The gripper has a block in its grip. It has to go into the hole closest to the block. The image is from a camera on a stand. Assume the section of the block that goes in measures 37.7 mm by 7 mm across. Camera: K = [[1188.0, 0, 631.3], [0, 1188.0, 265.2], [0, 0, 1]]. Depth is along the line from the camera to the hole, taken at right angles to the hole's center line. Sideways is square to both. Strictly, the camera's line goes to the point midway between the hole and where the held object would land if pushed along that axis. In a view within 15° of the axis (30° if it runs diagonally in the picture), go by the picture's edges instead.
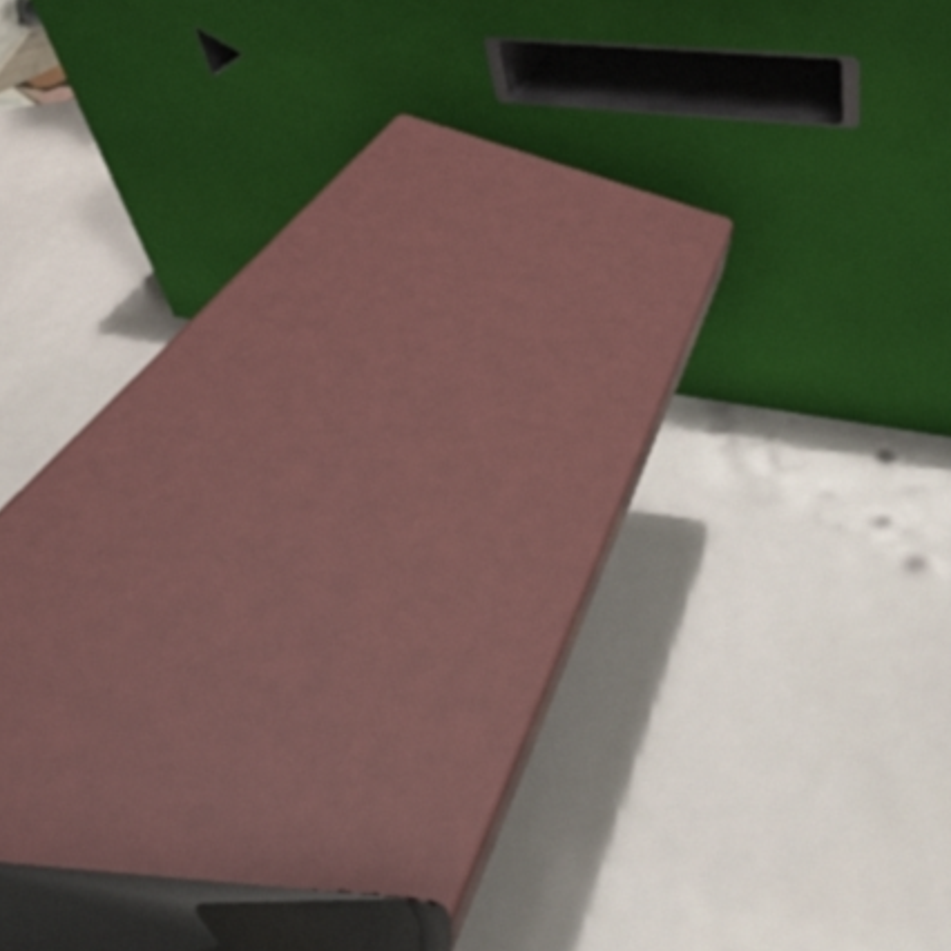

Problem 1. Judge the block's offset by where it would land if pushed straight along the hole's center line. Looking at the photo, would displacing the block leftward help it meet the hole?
No
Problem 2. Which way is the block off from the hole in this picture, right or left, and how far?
Left, 2.8 mm
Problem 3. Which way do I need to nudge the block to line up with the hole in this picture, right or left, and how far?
Right, 2.8 mm
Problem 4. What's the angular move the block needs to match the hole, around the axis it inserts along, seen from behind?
15 degrees counterclockwise
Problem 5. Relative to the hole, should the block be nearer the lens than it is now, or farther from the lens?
Nearer
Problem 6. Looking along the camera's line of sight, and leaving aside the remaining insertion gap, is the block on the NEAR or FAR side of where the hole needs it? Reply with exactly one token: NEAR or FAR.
FAR
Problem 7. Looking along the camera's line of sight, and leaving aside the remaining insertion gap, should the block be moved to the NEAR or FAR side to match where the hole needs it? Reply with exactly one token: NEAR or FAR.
NEAR
